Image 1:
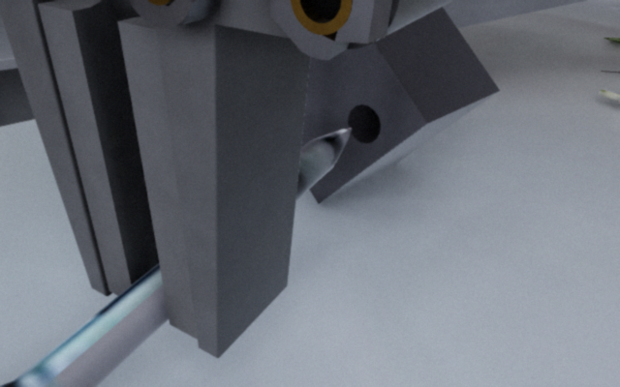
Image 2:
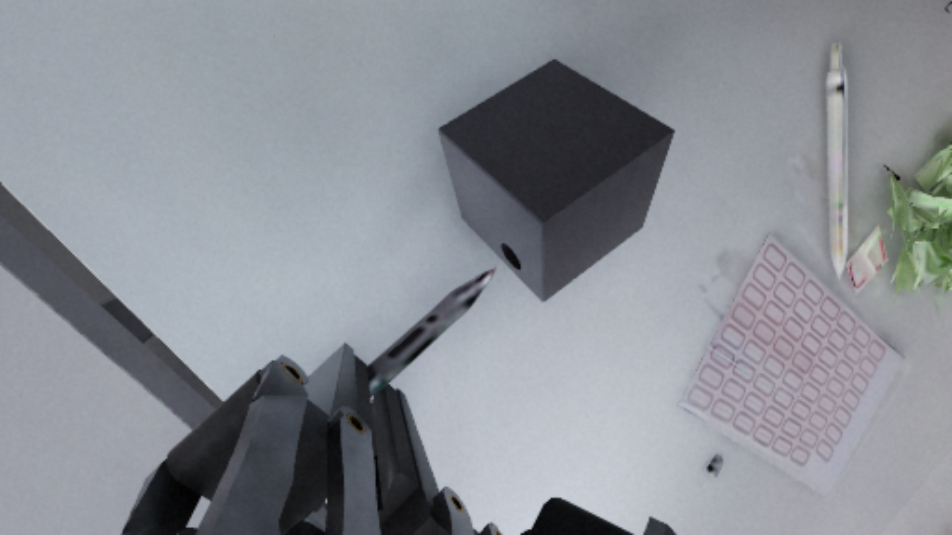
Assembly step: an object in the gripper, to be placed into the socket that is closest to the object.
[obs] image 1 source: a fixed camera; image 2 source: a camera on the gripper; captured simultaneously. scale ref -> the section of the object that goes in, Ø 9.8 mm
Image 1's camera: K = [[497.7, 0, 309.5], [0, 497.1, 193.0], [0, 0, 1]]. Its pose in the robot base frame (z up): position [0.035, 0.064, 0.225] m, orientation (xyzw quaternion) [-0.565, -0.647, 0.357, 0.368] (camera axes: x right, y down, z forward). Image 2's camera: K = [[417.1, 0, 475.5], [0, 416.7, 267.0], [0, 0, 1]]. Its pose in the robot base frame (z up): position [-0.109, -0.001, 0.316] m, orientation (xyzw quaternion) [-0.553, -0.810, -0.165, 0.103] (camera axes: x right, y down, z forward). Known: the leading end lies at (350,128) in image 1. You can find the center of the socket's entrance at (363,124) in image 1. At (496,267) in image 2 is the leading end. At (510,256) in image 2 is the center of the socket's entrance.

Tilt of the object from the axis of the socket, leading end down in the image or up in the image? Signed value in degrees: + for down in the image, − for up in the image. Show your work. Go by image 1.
Leading end at (350,128)
50 mm back along its center line: (252,213)
If it were straight, that would be at (224,177)
The difference has a component of 43.5 px down in the image
At about 4.24 px/mm, that's 43.5 / 4.24 = 10.3 mm
Its back end leans asin(10.3 / 50) = 12° that way, so its leading end points up in the image
So: -12

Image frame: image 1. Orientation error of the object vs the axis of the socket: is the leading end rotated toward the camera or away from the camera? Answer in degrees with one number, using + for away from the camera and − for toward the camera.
4

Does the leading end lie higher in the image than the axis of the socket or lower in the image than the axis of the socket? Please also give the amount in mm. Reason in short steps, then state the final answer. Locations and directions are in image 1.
Leading end at (350,128), socket at (363,124)
Gap along the axis ≈ 7.3 mm
Pushed straight in, it lands at (364,123)
Its miss has a component of 0.4 px up in the image
Scale that way ≈ 3.18 px/mm
Offset = 0.4 / 3.18 = 0.1 mm
So: Higher, 0.1 mm

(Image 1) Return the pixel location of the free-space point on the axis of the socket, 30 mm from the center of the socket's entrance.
(300,148)

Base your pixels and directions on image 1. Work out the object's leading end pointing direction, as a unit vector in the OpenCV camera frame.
[0.52, -0.49, 0.70]

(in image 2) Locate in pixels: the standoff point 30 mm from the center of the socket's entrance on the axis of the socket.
(447,301)

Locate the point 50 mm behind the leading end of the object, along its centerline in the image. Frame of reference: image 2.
(398,355)

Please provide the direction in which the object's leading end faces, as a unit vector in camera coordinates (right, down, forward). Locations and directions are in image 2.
[0.75, -0.67, 0.03]

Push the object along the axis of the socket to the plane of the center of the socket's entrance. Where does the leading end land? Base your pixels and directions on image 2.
(511,257)
